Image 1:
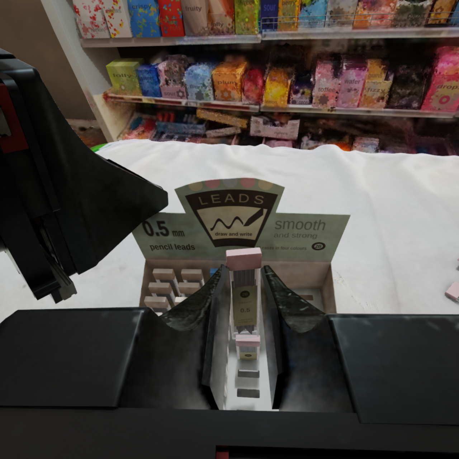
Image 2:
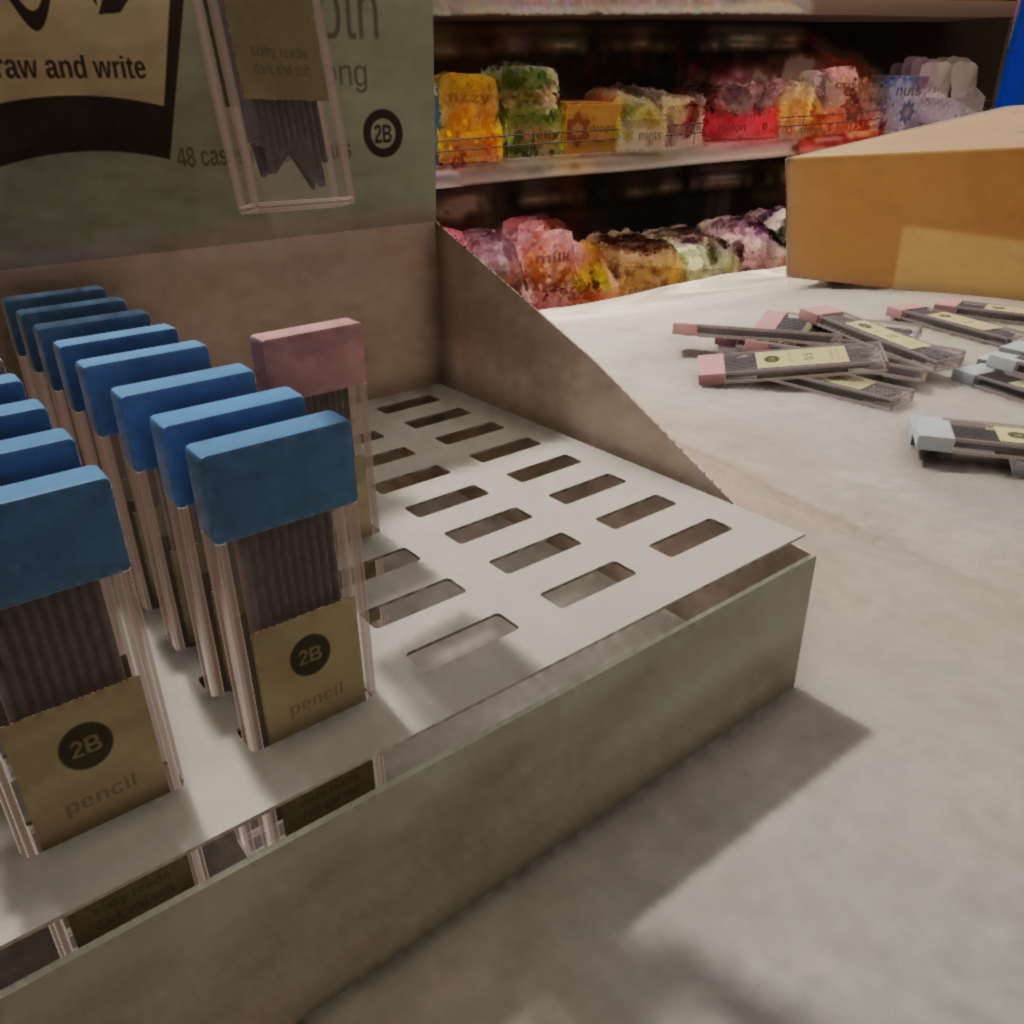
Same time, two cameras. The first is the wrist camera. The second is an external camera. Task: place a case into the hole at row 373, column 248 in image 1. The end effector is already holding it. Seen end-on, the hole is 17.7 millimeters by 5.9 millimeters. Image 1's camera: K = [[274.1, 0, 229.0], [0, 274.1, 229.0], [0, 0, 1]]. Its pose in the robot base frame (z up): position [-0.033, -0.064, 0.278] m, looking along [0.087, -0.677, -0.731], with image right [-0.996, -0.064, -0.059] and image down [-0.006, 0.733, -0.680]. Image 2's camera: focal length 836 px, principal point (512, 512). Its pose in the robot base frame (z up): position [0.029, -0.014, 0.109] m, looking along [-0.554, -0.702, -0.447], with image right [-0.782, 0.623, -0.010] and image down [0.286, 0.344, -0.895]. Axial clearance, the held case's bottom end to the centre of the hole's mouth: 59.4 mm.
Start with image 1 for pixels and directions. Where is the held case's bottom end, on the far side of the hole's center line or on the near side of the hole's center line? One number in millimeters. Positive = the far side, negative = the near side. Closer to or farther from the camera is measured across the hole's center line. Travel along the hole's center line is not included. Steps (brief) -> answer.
Image 1: bottom at (245, 335), hole at (248, 373)
Image 2: bottom at (299, 209), hole at (370, 568)
Let g be the gap along the axis, d the offset away from image 1's camera, and s the offset to the right in image 1
s ≈ -1.5 mm
In image 1 it looks 22.9 mm out along the axis: 0.26 g + 0.97 d + 0.01 s = 22.9
In image 2 it looks 54.4 mm out along the axis: 0.87 g + 0.43 d + 0.25 s = 54.4
Solving: g = 59.1 mm, d = 7.8 mm
Answer: 7.8
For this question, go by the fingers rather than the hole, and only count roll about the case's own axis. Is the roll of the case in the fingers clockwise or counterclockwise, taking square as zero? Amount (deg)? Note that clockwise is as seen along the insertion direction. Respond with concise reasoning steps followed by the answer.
Across its bottom, its midline runs from (231, 336) to (258, 333)
Square in the fingers, that would run from (231, 335) to (258, 335)
So it's rolled about 7° counterclockwise
Answer: counterclockwise, 7°
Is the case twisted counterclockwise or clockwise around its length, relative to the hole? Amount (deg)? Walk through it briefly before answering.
Across its bottom, its midline runs from (231, 336) to (258, 333)
Matched to the hole, that would run from (231, 334) to (258, 335)
So it's rolled about 9° counterclockwise
Answer: counterclockwise, 9°
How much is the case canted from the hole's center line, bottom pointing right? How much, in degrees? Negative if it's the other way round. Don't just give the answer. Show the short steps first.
Bottom at (245, 335)
50 mm back along its center line: (244, 283)
If it were straight, that would be at (243, 298)
The difference has a component of 1.1 px right
At about 1.81 px/mm, that's 1.1 / 1.81 = 0.6 mm
Its tail end leans asin(0.6 / 50) = 1° that way, so its bottom points left
Answer: -1
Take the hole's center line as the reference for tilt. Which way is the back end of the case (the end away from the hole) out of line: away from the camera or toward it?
Away from the camera
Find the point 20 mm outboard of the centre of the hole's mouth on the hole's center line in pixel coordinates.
(248, 365)
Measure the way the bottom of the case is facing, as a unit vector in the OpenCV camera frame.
[0.04, 0.81, 0.58]
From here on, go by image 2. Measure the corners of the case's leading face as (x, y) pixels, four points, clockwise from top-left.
(236, 215), (255, 210), (358, 202), (338, 207)
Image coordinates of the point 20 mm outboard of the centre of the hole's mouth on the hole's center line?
(360, 464)
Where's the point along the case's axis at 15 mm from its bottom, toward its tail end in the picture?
(277, 99)
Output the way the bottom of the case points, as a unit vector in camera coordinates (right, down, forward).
[0.14, 0.95, 0.30]
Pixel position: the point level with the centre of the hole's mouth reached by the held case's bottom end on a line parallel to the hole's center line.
(340, 555)
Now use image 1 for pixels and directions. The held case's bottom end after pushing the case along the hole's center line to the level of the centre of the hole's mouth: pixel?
(246, 363)
